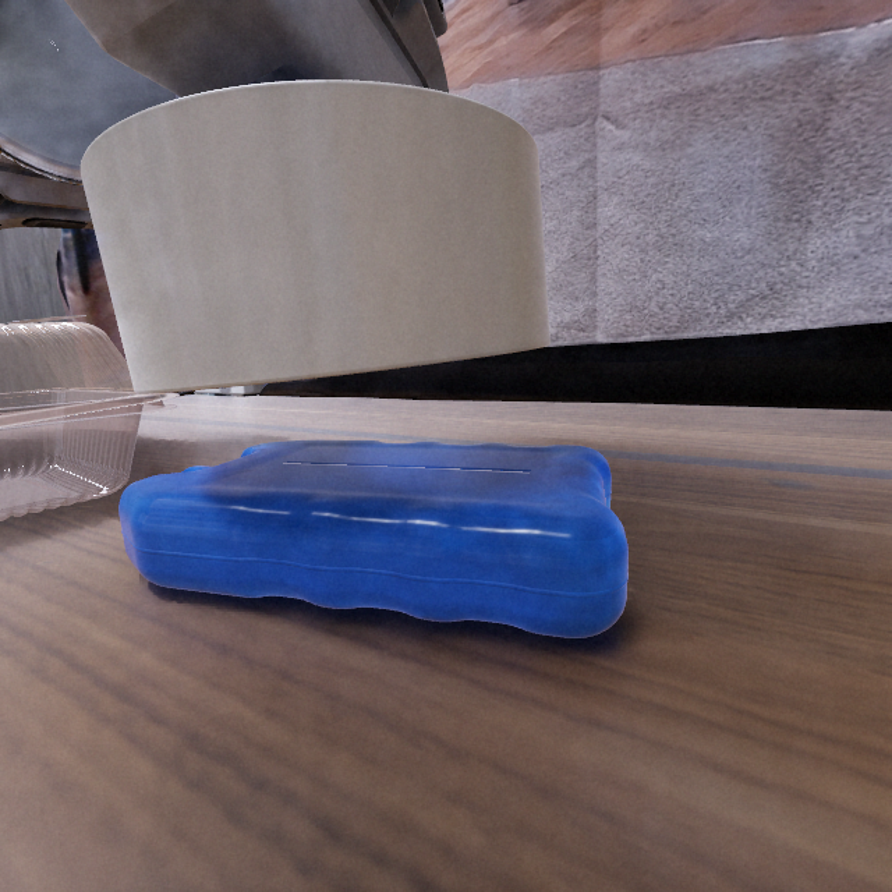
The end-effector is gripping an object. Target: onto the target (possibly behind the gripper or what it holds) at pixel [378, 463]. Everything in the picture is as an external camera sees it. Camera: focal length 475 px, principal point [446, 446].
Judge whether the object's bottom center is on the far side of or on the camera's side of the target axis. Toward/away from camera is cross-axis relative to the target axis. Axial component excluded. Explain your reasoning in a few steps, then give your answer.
Bottom at [356, 365], target at [378, 463]
Gap along the axis ≈ 29.2 mm
Pushed straight on, it lands at [363, 458]
Its miss has a component of 5.9 px away from the camera
Scale that way ≈ 0.7 px/mm
Offset = 5.9 / 0.7 = 8.4 mm
=> far side

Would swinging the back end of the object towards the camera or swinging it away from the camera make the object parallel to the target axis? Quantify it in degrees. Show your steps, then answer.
If it were straight, the object would be seen about 89° from end-on
It's seen about 89° from end-on
Its back end leans 89 - 89 = 0°
=> 0°

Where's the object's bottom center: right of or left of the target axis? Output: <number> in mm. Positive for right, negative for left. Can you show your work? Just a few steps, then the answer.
Bottom at [356, 365], target at [378, 463]
Gap along the axis ≈ 29.2 mm
Pushed straight on, it lands at [363, 458]
Its miss has a component of 14.7 px left
Scale that way ≈ 3.27 px/mm
Offset = 14.7 / 3.27 = 4.5 mm
=> -4.5

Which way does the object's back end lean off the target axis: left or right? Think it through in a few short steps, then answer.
Bottom at [356, 365]
30 mm back along its center line: [341, 262]
If it were straight, that would be at [349, 262]
The difference has a component of 8.1 px left
At about 3.48 px/mm, that's 8.1 / 3.48 = 2.3 mm
Its back end leans asin(2.3 / 30) = 4° that way, so its bottom points right
=> left
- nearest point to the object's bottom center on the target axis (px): [371, 365]
